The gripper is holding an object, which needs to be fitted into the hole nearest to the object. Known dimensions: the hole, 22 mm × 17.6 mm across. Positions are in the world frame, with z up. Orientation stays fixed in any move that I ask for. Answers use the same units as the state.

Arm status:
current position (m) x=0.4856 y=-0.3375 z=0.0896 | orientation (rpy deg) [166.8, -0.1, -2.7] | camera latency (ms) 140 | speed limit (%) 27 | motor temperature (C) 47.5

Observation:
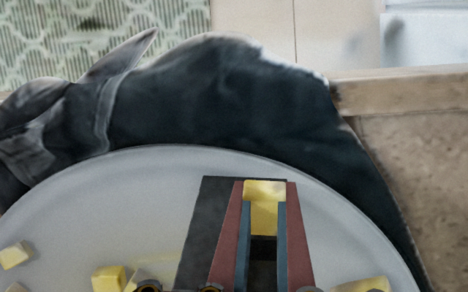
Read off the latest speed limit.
27%
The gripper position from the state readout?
x=0.4856 y=-0.3375 z=0.0896
